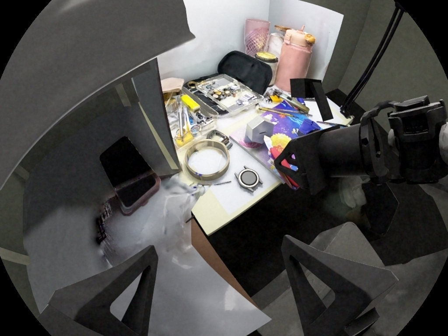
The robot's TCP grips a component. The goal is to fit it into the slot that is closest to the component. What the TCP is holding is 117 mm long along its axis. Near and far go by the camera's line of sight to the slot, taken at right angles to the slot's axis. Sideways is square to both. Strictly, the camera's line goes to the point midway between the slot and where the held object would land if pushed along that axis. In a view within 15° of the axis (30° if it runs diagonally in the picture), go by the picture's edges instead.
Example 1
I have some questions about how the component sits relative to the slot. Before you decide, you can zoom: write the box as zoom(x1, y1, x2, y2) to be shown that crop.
zoom(220, 80, 320, 180)
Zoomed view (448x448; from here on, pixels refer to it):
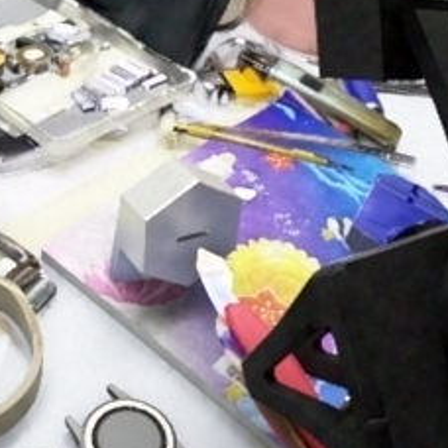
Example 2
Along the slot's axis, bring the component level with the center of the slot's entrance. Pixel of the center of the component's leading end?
[195, 245]
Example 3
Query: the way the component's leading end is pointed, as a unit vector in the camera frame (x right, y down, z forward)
[-0.39, -0.82, 0.43]
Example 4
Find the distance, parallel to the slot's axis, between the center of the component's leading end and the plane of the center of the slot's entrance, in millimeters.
3.1 mm
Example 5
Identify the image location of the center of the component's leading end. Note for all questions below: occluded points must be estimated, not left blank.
[199, 248]
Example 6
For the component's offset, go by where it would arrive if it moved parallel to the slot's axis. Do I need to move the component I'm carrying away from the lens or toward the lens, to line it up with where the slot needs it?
I need to move it toward the lens.
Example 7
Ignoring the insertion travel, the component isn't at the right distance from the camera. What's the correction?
Bring it closer to the camera.
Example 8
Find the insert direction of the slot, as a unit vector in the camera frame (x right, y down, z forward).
[-0.33, -0.66, 0.67]
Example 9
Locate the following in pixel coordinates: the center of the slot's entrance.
[193, 236]
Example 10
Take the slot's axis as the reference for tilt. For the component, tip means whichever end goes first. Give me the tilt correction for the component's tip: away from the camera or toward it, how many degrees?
Away from the camera, 15°
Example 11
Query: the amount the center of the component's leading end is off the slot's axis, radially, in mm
5.3 mm
